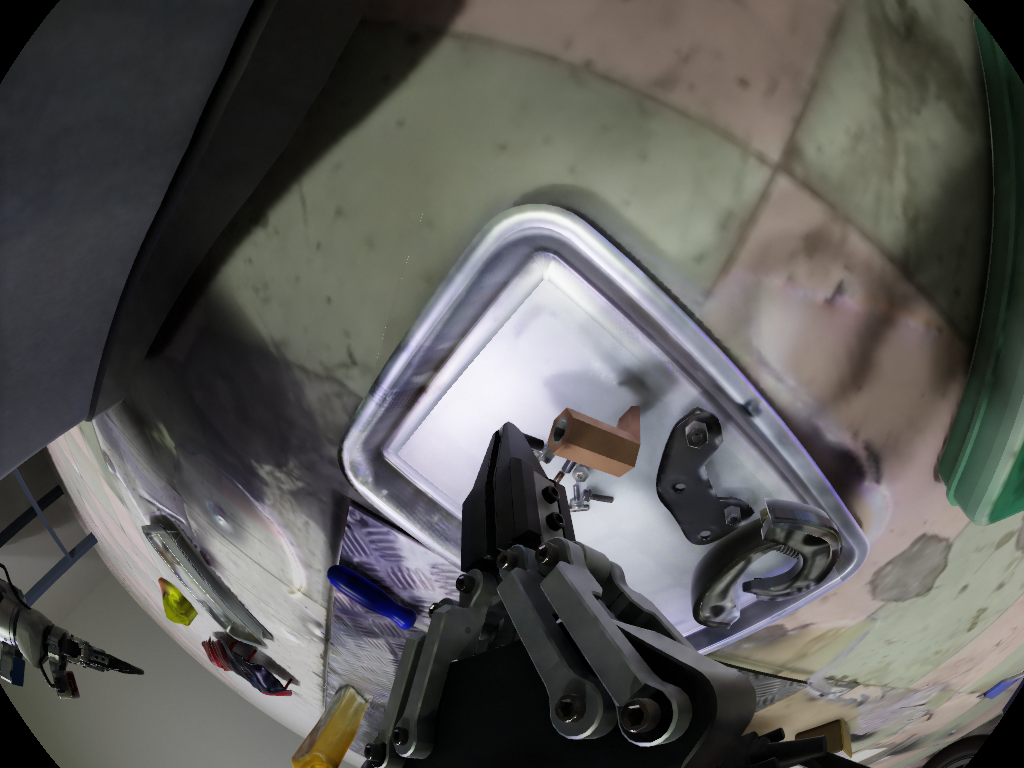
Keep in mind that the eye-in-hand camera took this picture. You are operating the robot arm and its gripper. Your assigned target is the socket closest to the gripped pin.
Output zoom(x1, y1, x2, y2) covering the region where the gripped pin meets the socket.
zoom(480, 390, 610, 520)
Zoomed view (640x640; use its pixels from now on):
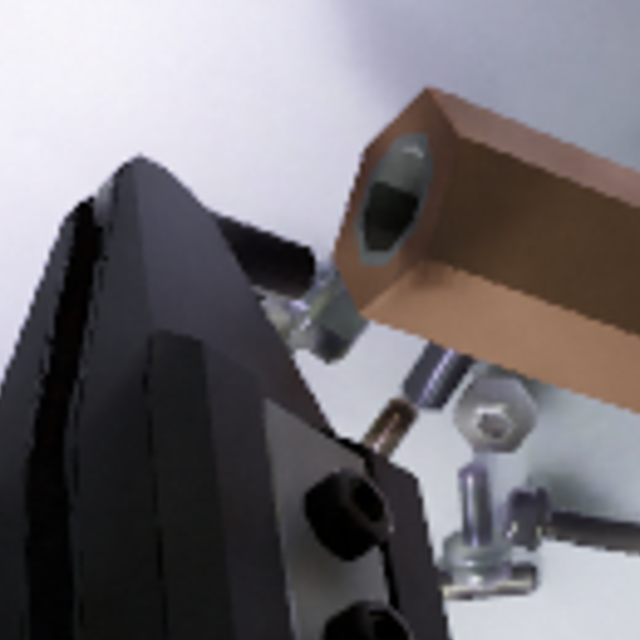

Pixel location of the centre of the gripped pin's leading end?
(300, 274)

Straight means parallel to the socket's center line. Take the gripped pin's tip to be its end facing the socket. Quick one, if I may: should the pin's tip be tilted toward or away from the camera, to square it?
Toward

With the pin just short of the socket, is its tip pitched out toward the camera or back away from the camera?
Back away from the camera

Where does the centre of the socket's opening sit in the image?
(393, 199)

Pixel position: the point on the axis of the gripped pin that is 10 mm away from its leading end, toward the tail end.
(205, 238)

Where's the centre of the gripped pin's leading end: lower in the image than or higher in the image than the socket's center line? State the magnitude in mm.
8.4 mm lower

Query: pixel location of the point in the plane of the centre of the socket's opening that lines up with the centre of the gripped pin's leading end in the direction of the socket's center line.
(334, 286)

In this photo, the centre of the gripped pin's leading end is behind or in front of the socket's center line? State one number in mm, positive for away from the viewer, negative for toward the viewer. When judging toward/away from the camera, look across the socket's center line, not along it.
+4.7

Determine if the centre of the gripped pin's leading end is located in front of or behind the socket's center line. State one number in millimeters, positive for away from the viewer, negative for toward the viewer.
+4.7

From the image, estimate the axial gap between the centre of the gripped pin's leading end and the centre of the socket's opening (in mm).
3.2
